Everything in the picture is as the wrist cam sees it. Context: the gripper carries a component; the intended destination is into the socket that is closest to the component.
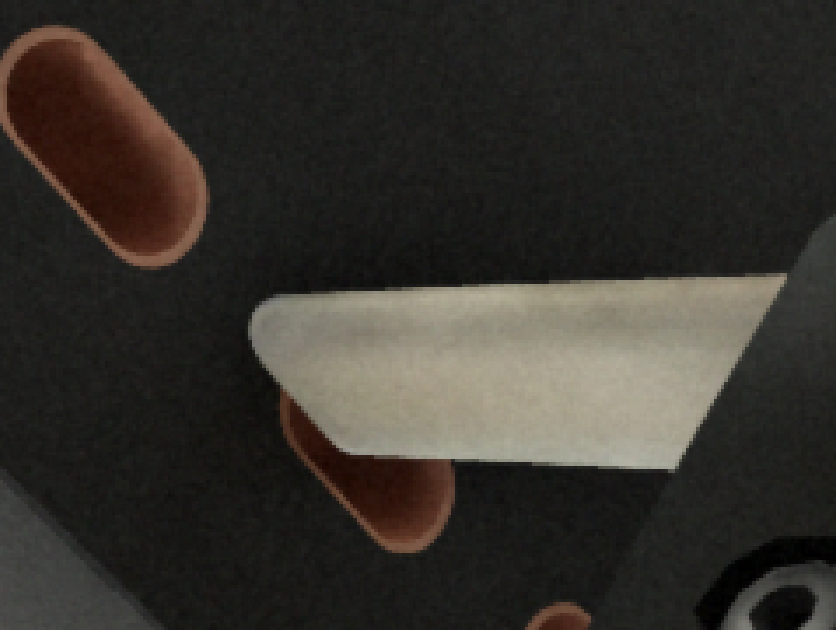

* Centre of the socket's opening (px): (370, 447)
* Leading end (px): (310, 375)
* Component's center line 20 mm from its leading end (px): (515, 378)
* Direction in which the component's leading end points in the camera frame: [-0.67, 0.05, 0.74]
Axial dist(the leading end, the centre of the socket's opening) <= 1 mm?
Yes
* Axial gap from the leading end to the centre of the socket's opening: 0.2 mm
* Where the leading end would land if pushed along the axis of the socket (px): (308, 375)
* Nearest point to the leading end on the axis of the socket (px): (372, 447)
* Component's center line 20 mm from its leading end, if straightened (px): (516, 372)
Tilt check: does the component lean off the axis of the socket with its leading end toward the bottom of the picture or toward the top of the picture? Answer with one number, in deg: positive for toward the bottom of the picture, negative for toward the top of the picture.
-1
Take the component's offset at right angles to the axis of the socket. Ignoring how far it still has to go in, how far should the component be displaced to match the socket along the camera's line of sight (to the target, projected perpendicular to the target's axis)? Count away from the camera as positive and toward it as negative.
+5.2 mm
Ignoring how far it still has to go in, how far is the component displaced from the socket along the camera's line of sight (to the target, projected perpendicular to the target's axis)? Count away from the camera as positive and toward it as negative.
-5.2 mm
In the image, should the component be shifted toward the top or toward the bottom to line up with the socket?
Toward the bottom
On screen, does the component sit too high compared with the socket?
Yes
